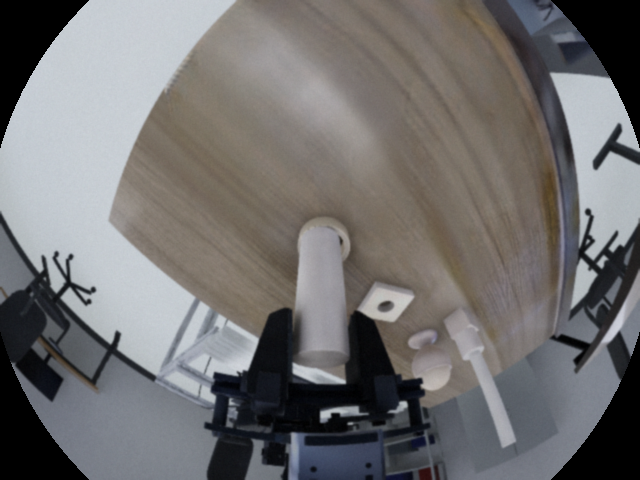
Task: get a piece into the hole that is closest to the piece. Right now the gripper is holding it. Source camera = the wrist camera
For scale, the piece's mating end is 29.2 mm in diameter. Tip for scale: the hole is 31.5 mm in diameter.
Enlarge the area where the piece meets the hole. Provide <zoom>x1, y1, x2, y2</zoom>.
<zoom>220, 160, 480, 420</zoom>
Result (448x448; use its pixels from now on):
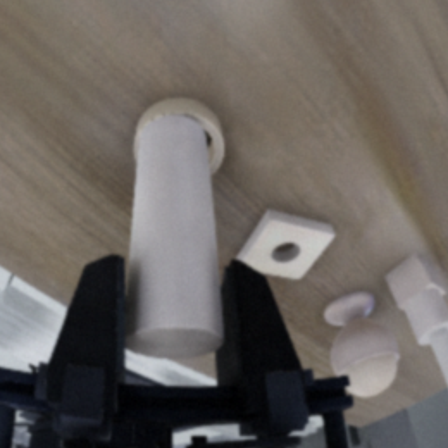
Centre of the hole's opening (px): (178, 152)
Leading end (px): (173, 141)
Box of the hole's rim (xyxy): [142, 120, 215, 181]
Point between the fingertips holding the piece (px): (174, 275)
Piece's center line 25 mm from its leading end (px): (173, 183)
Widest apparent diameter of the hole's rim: 73 px
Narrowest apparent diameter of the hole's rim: 61 px
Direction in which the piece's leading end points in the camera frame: [-0.01, -0.65, 0.76]
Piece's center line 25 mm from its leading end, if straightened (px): (172, 175)
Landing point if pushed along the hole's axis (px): (173, 138)
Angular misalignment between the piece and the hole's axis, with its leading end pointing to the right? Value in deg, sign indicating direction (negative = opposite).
-1
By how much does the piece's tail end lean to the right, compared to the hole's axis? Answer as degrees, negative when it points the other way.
+1
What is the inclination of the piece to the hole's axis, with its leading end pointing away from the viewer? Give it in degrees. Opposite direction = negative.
-9
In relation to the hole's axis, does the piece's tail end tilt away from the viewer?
Yes
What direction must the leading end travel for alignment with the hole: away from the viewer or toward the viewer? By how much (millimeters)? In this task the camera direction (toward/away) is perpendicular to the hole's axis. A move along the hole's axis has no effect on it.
7.6 mm away
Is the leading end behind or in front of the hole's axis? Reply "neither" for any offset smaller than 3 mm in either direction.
In front
